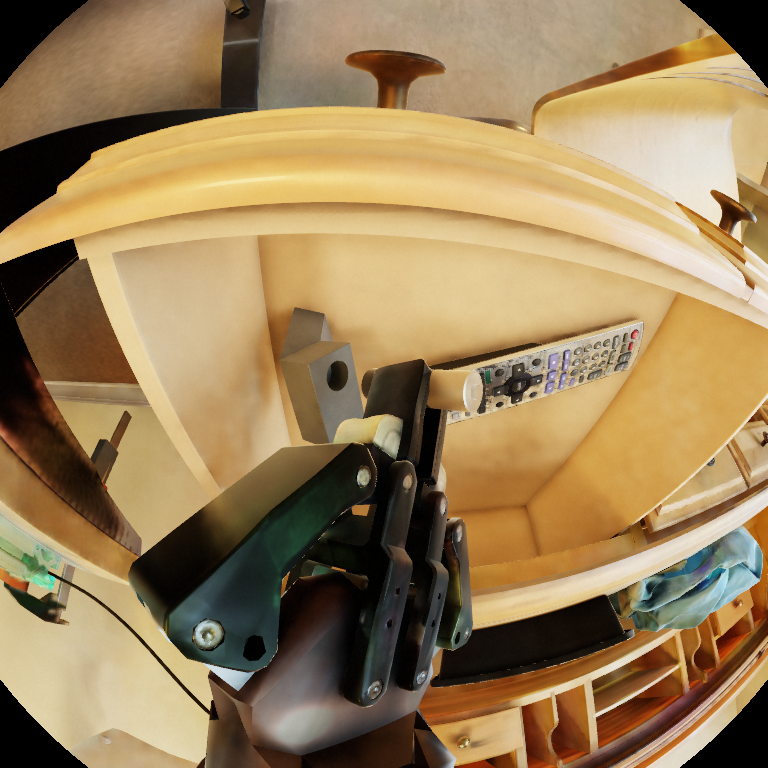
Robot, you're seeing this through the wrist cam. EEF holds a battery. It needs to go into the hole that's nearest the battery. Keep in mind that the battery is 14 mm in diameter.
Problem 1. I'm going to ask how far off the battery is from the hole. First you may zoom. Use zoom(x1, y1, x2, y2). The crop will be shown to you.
zoom(270, 260, 500, 490)
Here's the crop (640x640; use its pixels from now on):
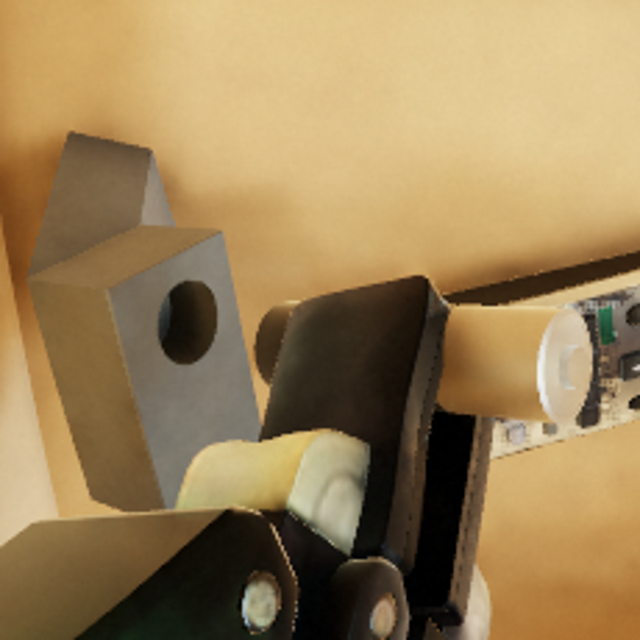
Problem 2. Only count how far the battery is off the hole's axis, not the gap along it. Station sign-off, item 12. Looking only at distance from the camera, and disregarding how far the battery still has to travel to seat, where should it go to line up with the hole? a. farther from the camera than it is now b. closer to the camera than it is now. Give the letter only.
a
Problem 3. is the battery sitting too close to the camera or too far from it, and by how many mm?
too close to the camera, 6.3 mm
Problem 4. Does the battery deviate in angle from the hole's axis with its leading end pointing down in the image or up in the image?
down
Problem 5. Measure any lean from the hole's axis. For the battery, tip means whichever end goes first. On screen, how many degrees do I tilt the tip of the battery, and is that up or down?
4°, up
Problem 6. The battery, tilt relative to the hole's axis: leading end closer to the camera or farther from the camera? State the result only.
farther
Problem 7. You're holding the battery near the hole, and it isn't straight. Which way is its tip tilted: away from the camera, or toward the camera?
away
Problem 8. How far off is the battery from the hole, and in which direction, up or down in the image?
1.5 mm down
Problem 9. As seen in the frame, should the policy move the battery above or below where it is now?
Above
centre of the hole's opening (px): (188, 322)
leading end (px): (286, 347)
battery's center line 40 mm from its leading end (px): (512, 363)
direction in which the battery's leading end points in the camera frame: [-0.73, -0.05, 0.68]
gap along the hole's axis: 27.1 mm
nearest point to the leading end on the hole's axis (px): (312, 341)
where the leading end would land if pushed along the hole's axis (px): (162, 327)
